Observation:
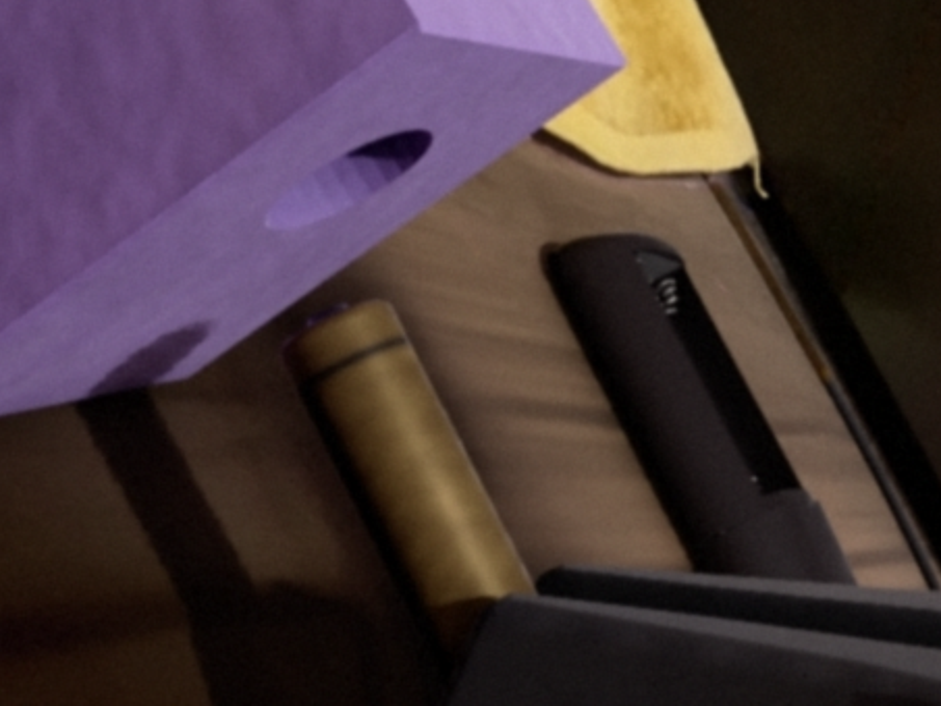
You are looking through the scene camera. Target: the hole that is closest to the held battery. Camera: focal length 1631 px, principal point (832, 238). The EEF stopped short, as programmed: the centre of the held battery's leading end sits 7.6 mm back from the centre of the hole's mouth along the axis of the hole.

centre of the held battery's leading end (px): (326, 313)
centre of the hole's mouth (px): (350, 180)
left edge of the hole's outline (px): (266, 225)
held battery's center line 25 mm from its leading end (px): (455, 567)
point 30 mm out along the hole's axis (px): (531, 480)
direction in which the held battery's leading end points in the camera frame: [-0.47, -0.88, 0.08]
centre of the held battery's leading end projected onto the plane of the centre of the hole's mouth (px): (283, 240)
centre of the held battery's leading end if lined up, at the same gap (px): (395, 255)
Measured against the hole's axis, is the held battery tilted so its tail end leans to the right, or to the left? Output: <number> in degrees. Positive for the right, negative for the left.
-3.7
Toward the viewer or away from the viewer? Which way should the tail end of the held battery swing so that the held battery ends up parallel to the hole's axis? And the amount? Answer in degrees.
toward, 1.3°
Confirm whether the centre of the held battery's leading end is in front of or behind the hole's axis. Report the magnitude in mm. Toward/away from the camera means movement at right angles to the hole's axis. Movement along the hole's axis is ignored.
behind, 7 mm
